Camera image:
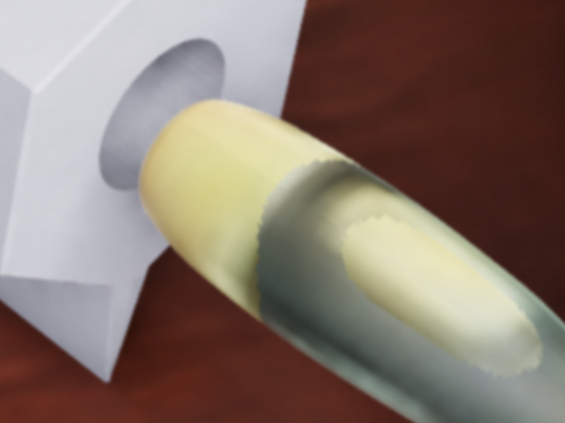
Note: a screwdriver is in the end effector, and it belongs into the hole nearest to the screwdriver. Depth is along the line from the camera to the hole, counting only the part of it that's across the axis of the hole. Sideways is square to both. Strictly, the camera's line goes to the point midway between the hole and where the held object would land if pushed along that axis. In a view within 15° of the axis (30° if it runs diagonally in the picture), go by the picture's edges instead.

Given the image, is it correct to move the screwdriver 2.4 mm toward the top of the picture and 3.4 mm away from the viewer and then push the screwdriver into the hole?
Not yet. Tilt the screwdriver's back end 5.9 degrees toward the viewer, pivoting on its leading end. Then make that move, and push it straight in.
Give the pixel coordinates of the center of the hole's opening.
(162, 115)
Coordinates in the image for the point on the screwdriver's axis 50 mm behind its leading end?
(518, 388)
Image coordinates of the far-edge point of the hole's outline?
(196, 140)
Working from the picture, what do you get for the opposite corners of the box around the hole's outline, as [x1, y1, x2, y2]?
[99, 38, 224, 190]
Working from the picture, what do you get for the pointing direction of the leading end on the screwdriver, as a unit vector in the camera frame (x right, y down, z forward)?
[-0.75, -0.52, 0.42]
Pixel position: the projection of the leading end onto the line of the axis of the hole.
(190, 135)
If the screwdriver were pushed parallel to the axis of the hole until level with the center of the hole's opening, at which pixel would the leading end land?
(138, 123)
